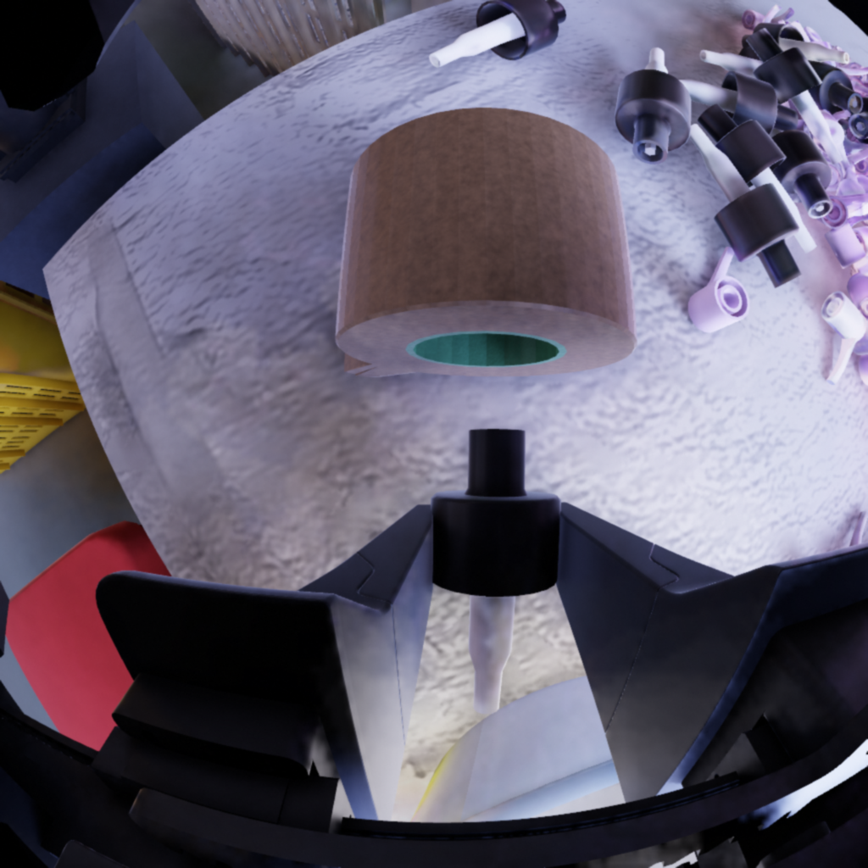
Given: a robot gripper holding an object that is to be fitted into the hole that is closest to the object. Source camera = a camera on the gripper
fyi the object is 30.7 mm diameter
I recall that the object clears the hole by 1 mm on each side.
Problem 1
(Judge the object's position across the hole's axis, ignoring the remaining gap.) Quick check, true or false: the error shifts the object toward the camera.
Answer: False
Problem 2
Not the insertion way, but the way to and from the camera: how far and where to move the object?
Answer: 7.2 mm closer to the camera
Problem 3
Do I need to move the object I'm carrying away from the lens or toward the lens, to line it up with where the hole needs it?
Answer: I need to move it toward the lens.
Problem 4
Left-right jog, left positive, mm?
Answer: 2.7 mm
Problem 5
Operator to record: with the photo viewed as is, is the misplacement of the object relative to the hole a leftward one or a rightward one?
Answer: Rightward
